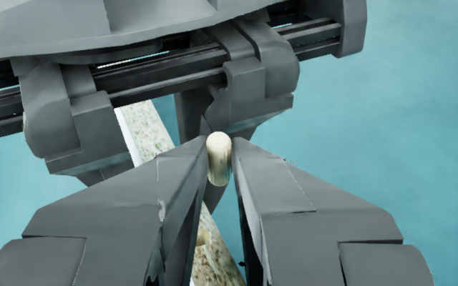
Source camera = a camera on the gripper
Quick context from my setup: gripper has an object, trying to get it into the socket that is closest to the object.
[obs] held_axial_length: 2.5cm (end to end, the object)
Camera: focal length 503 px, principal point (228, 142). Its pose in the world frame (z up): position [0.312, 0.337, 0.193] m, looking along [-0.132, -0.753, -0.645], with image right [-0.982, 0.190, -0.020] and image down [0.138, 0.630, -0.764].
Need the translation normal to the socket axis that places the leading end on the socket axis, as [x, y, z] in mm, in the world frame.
[10.1, 11.6, 0.0]

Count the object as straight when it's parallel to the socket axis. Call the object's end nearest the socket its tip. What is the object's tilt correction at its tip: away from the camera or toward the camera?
The tip needs 15.5° toward the camera.

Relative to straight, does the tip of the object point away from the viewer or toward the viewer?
away

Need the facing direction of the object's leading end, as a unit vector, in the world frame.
[-0.02, -0.27, -0.96]

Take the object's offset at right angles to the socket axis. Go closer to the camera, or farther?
Closer.

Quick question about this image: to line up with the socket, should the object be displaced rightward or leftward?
It should be displaced leftward.

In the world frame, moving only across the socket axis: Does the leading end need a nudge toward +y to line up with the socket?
yes

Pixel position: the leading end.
(219, 178)

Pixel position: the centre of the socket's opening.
(198, 236)

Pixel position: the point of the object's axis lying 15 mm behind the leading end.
(219, 155)

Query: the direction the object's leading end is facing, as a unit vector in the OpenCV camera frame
[-0.01, 0.57, 0.82]

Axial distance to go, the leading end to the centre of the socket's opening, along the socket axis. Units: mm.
15.3 mm

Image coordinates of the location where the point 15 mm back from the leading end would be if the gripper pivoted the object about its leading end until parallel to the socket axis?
(217, 146)

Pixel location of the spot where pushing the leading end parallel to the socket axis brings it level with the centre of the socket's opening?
(220, 208)
